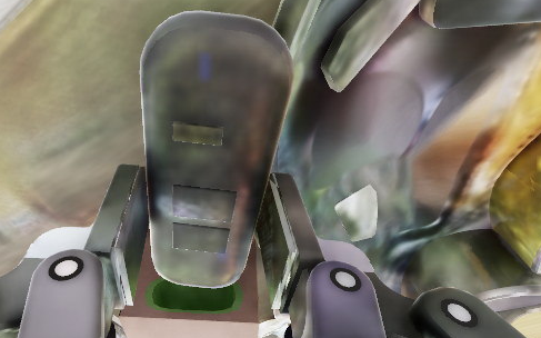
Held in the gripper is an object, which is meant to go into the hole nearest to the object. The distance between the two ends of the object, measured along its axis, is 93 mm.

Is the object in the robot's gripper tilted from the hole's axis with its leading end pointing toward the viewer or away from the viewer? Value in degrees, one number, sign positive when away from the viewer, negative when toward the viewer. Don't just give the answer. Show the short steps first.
Leading end at (196, 278)
50 mm back along its center line: (205, 181)
If it were straight, that would be at (186, 178)
The difference has a component of 3.9 px toward the viewer
At about 1.94 px/mm, that's 3.9 / 1.94 = 2.0 mm
Its tail end leans asin(2.0 / 50) = 2° that way, so its leading end points away from the viewer
So: +2
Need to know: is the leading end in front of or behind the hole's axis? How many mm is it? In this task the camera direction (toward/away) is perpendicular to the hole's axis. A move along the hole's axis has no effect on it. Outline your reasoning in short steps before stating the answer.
Leading end at (196, 278), hole at (193, 295)
Gap along the axis ≈ 15.2 mm
Pushed straight in, it lands at (199, 299)
Its miss has a component of 5.0 px toward the viewer
Scale that way ≈ 1.92 px/mm
Offset = 5.0 / 1.92 = 2.6 mm
So: in front, 2.6 mm
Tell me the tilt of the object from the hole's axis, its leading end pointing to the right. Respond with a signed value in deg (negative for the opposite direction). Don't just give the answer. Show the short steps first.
Leading end at (196, 278)
50 mm back along its center line: (205, 181)
If it were straight, that would be at (186, 178)
The difference has a component of 19.1 px to the right
At about 3.3 px/mm, that's 19.1 / 3.3 = 5.8 mm
Its tail end leans asin(5.8 / 50) = 7° that way, so its leading end points to the left
So: -7
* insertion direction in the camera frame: [0.04, 0.74, 0.67]
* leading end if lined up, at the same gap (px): (190, 274)
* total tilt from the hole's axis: 7°
